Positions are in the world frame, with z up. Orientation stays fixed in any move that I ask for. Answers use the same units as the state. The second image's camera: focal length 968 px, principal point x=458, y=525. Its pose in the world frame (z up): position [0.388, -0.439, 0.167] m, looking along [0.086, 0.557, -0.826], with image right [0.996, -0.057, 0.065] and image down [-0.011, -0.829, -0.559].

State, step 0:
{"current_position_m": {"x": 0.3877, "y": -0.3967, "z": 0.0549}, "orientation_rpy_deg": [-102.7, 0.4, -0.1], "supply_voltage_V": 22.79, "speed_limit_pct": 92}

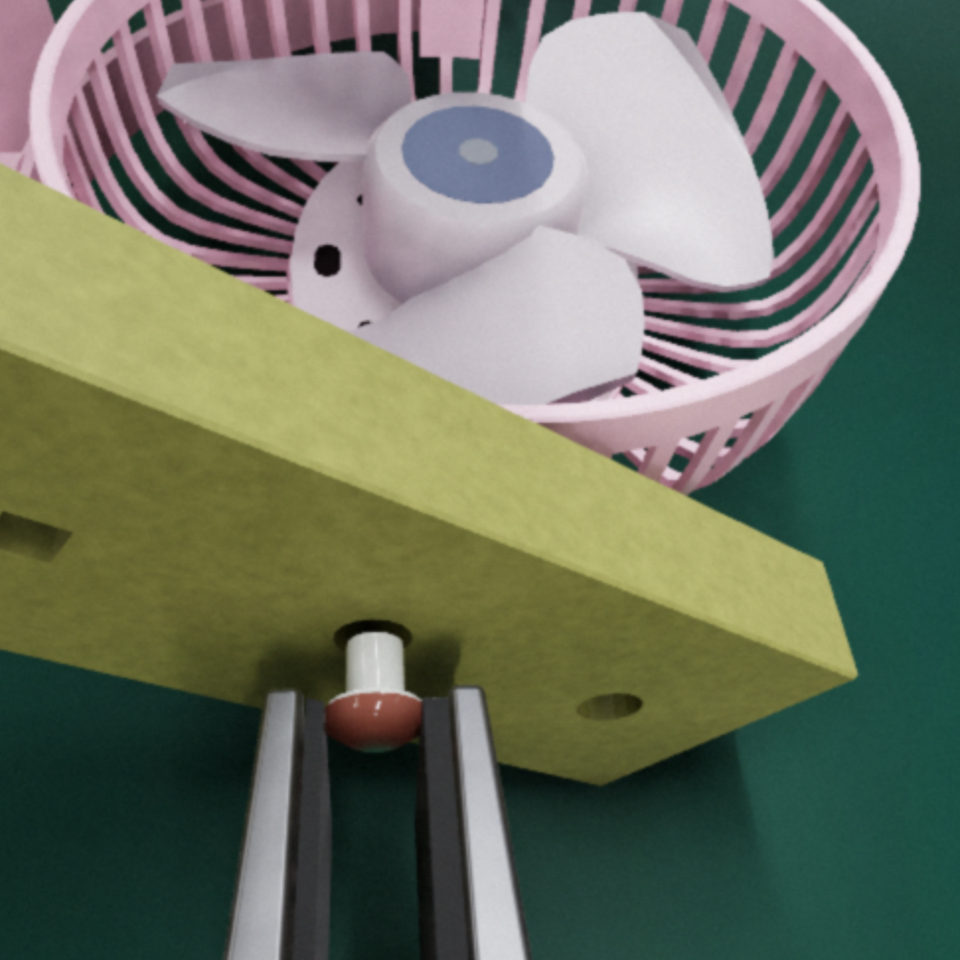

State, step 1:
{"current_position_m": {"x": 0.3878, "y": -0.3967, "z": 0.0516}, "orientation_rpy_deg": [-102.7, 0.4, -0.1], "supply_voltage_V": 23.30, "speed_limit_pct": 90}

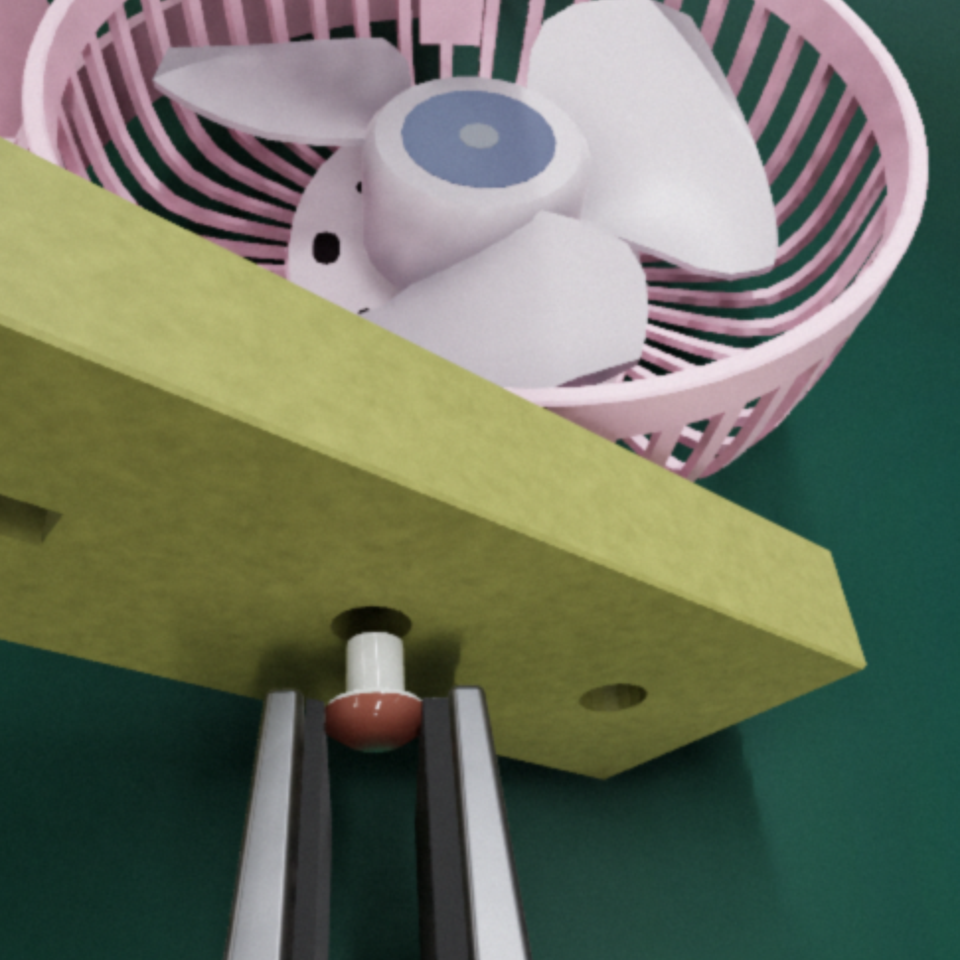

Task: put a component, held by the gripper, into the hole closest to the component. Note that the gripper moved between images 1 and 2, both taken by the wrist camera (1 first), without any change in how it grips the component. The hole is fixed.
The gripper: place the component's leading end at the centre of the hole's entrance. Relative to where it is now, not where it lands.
{"x": -0.0004, "y": 0.0034, "z": -0.0015}
